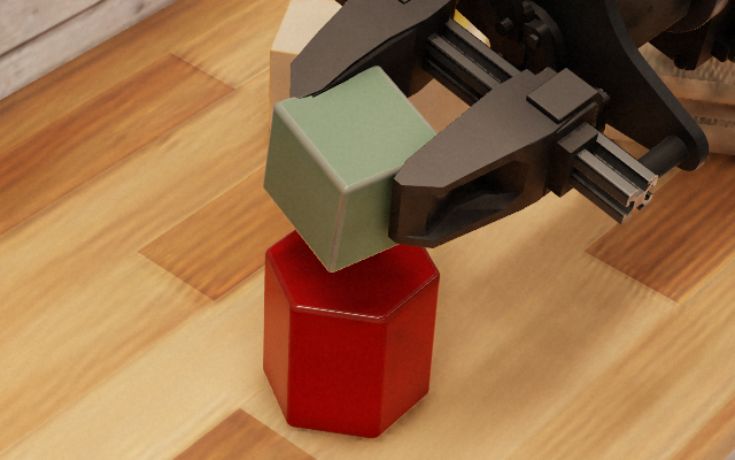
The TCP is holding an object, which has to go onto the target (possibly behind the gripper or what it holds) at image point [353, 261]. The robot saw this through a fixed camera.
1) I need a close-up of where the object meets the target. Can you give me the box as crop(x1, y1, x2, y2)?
crop(190, 40, 570, 420)
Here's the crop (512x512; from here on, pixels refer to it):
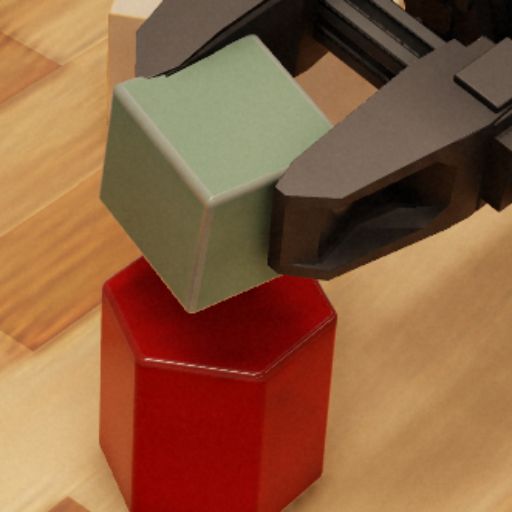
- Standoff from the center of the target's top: 18 mm
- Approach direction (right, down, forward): [-0.04, 0.76, 0.65]
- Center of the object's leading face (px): (211, 228)
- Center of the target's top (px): (220, 297)
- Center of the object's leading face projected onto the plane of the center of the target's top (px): (207, 307)
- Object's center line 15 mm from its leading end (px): (223, 170)
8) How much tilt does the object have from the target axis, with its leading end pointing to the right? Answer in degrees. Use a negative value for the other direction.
-6.0
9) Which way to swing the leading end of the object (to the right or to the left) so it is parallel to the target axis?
Right
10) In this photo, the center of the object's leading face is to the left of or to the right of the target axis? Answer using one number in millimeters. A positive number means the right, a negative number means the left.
-2
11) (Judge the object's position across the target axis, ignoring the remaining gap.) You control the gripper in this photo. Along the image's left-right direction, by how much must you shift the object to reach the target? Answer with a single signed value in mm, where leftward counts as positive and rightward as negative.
-2 mm
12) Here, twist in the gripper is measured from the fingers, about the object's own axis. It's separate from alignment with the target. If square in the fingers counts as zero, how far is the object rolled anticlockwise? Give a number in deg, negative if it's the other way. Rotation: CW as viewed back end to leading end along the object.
-10.1
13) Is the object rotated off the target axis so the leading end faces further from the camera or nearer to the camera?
Further
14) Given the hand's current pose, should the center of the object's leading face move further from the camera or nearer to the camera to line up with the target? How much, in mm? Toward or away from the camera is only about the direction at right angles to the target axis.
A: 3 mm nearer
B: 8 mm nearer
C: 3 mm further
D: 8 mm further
C
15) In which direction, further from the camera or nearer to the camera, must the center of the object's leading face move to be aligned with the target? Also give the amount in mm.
Further, 3 mm
